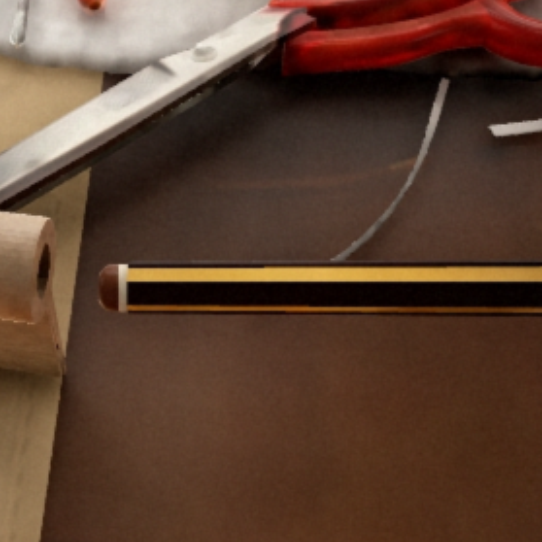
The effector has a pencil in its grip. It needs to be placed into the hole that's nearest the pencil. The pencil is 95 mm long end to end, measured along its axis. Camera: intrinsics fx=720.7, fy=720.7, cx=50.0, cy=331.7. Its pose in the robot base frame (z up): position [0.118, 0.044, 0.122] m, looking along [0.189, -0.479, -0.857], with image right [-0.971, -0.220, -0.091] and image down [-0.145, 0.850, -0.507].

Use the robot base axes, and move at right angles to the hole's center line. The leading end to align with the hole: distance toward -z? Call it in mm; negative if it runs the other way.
0.8
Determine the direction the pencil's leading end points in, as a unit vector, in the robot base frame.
[0.99, 0.13, -0.04]
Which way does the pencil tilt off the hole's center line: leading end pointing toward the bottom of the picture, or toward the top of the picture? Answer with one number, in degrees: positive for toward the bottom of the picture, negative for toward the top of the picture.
8
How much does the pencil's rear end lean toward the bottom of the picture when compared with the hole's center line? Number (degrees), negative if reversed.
-8
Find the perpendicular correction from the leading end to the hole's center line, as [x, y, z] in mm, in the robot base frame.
[0.0, -2.0, -0.8]
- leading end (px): (99, 287)
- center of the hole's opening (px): (43, 271)
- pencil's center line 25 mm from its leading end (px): (283, 288)
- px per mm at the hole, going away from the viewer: 1.4
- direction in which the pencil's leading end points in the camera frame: [-0.99, -0.01, 0.16]
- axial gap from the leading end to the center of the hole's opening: 8.6 mm
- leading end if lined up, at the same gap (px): (102, 279)
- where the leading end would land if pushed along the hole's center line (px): (40, 279)
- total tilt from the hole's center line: 8 degrees
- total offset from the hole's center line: 2.2 mm
